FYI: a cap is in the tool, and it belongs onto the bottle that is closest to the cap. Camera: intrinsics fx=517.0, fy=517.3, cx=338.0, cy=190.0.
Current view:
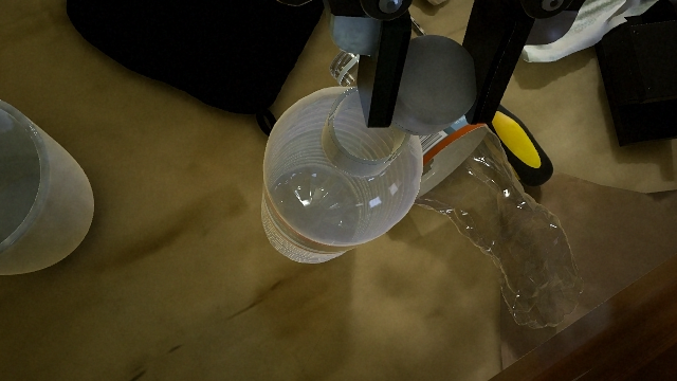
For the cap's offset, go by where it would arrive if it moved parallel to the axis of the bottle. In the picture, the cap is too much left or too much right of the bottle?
Too much right

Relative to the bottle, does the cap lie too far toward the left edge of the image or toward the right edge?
It lies too far toward the right edge.

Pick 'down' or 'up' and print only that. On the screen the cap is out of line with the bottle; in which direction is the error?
up

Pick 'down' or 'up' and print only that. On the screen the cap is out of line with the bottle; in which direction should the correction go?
down

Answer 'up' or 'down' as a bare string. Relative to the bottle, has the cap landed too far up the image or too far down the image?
up

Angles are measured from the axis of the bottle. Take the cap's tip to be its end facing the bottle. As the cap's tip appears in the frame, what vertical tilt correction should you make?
Tip tilted down
